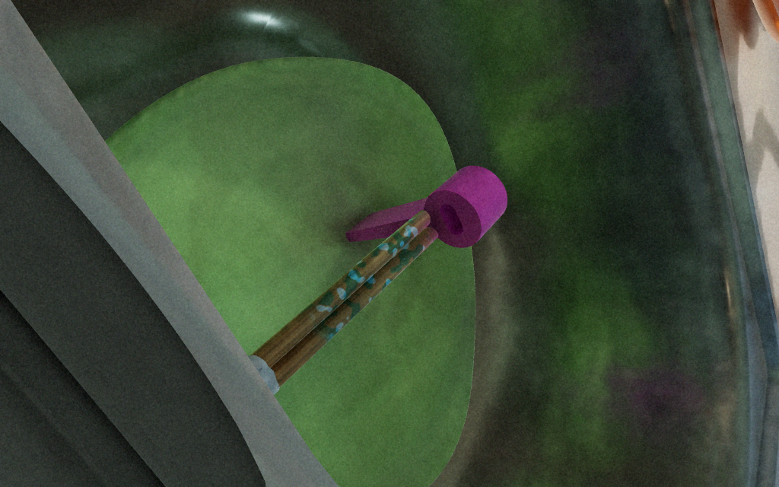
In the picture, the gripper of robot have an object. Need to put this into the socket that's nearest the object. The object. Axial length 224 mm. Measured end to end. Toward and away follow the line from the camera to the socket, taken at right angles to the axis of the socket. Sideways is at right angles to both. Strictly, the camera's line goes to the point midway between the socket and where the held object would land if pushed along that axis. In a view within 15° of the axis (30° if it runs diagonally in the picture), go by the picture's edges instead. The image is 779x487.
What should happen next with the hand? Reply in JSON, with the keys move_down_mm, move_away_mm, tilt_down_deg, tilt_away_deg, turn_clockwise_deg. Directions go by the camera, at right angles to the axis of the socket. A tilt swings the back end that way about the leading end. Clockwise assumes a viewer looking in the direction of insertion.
{"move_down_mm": 5.1, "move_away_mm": -3.3, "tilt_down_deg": 0, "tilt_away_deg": 0, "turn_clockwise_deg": 0}

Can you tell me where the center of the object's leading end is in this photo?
(429, 223)

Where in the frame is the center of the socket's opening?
(451, 219)

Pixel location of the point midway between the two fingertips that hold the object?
(230, 385)

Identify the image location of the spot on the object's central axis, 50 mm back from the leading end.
(351, 293)

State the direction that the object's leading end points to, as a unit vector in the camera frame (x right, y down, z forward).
[0.60, -0.51, 0.62]

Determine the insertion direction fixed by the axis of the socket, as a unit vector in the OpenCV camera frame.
[0.59, -0.52, 0.61]

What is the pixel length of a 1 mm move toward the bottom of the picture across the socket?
2.4

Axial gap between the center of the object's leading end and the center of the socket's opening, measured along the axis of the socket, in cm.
0.76 cm

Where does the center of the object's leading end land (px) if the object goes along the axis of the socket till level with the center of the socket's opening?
(439, 215)

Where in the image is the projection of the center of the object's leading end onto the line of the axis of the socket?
(442, 229)
